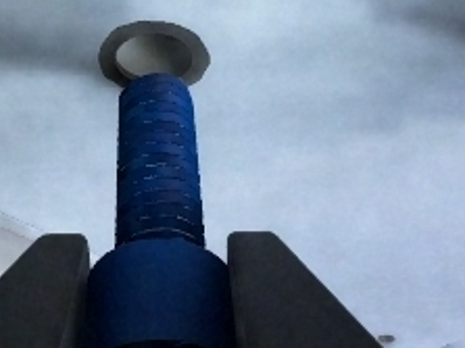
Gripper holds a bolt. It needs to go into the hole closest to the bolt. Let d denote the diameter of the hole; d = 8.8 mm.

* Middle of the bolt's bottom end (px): [155, 101]
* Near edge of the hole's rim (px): [153, 33]
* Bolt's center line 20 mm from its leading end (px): [159, 279]
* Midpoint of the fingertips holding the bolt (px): [171, 263]
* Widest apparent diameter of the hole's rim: 77 px
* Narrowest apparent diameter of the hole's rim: 51 px
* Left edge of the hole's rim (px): [115, 60]
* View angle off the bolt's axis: 46°
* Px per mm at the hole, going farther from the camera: 5.8
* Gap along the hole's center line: 4.3 mm
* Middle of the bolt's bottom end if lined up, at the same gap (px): [154, 91]
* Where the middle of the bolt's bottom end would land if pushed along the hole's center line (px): [155, 69]
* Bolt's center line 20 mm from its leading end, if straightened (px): [161, 296]
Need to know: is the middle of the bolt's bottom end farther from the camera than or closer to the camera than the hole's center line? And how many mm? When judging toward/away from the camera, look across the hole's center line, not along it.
Farther, 1.8 mm
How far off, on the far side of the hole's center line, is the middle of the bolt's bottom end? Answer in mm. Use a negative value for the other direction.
+1.8
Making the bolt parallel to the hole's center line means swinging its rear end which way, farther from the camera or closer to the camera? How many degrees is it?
Farther, 8°
